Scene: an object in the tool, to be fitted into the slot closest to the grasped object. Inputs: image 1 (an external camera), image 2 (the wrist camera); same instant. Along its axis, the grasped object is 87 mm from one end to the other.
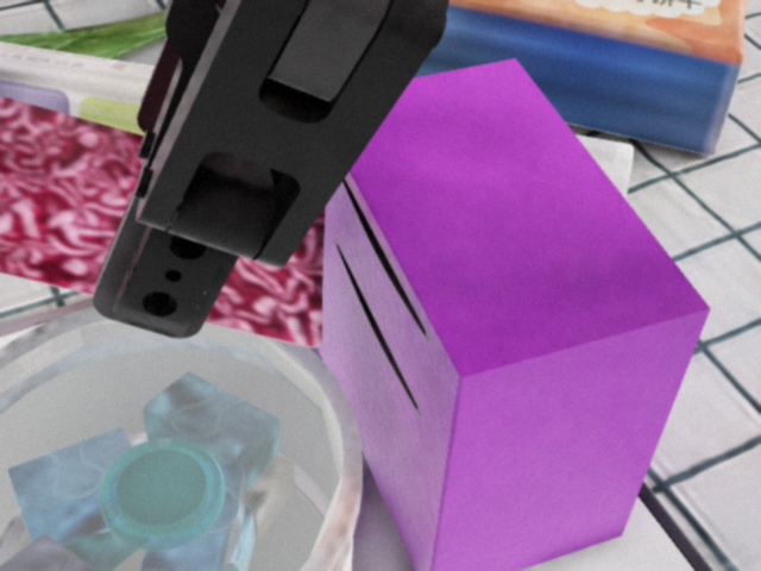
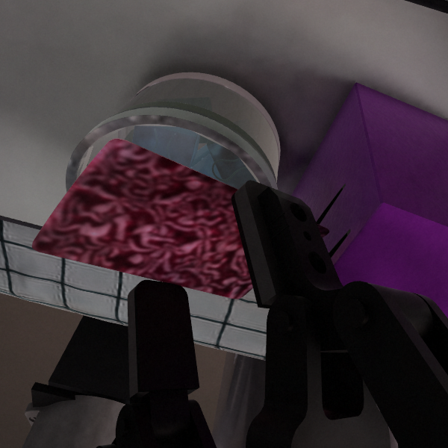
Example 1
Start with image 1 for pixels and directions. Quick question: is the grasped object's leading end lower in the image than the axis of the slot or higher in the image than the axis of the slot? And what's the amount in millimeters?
lower, 0.4 mm

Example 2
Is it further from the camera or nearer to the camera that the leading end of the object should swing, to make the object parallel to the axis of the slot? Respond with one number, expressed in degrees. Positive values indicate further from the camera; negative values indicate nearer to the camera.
0

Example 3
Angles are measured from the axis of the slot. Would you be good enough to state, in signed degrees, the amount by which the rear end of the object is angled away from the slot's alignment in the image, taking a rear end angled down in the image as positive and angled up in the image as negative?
-27°

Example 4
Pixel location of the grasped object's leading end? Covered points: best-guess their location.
(323, 264)

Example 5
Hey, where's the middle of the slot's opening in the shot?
(378, 249)

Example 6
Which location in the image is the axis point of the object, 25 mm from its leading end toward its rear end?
(219, 238)

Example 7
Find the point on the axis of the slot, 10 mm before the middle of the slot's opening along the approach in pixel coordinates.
(338, 259)

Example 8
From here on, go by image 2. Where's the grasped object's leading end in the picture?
(282, 266)

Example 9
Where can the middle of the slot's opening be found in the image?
(313, 277)

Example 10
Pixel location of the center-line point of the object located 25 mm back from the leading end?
(234, 250)

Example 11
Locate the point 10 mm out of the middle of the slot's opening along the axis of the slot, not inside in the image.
(290, 269)

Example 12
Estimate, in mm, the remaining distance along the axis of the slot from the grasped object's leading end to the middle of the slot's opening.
13.7 mm

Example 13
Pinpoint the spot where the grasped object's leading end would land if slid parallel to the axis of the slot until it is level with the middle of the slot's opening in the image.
(312, 277)

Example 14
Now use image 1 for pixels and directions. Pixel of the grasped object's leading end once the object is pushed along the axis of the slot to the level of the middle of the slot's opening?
(378, 251)

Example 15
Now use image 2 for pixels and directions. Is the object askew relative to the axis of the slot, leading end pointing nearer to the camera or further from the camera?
further

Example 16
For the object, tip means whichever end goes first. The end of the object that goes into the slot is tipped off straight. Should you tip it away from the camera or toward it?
toward
